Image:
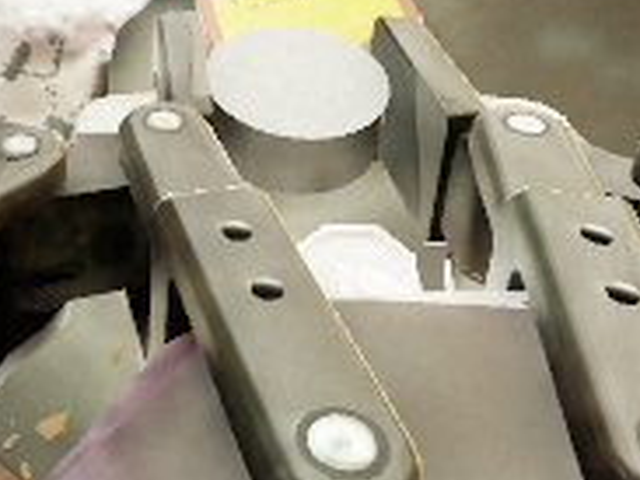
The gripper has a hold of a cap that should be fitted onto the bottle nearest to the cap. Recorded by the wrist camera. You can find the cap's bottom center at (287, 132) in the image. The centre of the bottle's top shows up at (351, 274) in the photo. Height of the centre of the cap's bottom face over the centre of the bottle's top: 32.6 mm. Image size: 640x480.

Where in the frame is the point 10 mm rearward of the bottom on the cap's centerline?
(294, 87)

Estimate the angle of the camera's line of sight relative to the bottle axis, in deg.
35

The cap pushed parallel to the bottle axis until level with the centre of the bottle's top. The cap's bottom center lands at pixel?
(297, 248)

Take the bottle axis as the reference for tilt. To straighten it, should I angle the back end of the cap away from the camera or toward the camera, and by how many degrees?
Toward the camera, 6 degrees

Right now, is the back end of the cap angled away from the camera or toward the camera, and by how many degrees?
Away from the camera, 6 degrees

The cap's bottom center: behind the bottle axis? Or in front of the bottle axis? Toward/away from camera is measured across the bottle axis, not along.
Behind

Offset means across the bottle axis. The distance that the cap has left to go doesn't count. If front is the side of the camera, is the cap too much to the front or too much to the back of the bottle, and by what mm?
Too much to the back, 6.0 mm.

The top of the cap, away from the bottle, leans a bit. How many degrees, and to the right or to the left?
10° to the right

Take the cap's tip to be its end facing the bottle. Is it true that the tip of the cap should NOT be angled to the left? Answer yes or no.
yes
